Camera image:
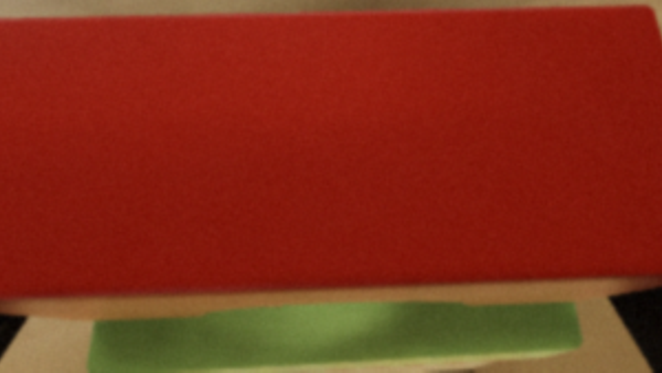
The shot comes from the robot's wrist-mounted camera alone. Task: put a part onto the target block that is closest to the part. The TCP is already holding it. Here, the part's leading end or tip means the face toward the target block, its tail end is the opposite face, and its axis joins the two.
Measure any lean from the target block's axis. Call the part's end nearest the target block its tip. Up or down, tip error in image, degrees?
Up 5°

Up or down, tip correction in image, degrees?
Down 5°

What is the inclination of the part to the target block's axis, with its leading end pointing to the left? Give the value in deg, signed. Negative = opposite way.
0

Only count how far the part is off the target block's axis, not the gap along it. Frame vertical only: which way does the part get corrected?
Toward the bottom

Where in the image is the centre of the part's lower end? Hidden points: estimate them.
[333, 209]

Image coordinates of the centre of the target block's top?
[335, 233]

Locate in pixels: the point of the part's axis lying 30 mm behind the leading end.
[329, 133]

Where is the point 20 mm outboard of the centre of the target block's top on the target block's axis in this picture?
[334, 184]

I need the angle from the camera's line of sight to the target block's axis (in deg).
14 degrees

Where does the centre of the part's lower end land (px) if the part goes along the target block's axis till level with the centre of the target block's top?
[334, 217]

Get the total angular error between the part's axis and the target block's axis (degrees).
5 degrees
